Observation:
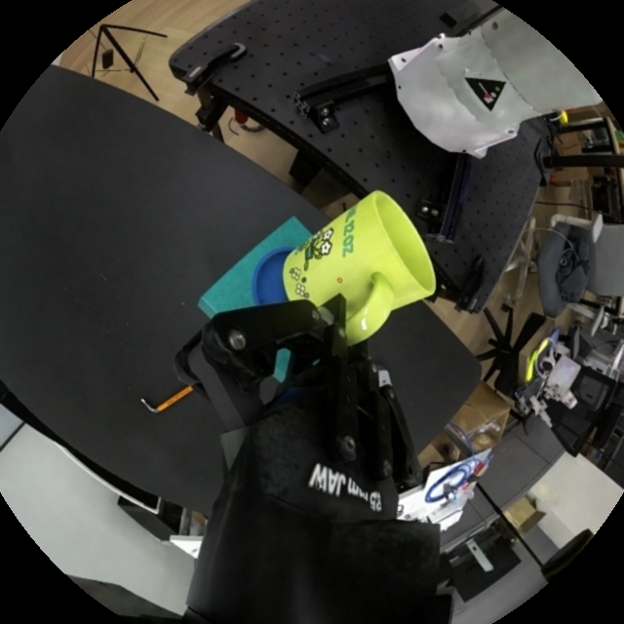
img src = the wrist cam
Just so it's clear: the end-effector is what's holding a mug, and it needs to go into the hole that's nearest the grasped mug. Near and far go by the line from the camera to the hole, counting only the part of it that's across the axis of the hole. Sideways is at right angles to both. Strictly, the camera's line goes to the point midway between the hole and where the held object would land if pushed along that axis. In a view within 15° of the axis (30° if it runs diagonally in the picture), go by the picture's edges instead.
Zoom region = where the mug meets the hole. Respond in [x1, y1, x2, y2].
[260, 200, 490, 430]
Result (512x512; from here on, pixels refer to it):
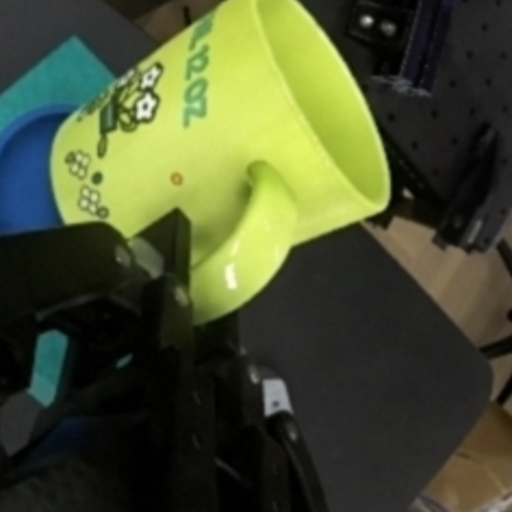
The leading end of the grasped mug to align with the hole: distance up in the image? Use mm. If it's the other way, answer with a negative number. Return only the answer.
+9.0
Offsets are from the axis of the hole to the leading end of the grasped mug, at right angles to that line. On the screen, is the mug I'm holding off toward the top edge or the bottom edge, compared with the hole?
bottom
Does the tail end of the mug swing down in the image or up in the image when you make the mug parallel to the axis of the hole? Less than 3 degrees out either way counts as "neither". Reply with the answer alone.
neither
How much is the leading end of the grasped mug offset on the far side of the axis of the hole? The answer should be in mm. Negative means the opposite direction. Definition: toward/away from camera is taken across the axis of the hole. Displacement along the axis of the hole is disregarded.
+4.8
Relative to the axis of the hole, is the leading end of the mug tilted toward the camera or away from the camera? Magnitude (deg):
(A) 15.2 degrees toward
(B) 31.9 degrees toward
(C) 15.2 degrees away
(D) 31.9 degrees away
A
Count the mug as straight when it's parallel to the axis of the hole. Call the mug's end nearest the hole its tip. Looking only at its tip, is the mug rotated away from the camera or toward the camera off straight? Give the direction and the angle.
Toward the camera, 15.2°
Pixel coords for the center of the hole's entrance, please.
(83, 201)
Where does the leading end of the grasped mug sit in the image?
(129, 199)
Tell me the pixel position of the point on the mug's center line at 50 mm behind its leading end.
(224, 146)
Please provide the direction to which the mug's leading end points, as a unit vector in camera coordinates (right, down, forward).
[-0.67, 0.33, 0.66]
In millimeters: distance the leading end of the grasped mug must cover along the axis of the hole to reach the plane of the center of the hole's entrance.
23.8 mm
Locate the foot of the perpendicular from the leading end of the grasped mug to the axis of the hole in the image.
(110, 185)
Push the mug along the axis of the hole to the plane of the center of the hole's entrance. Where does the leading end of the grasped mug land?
(101, 214)
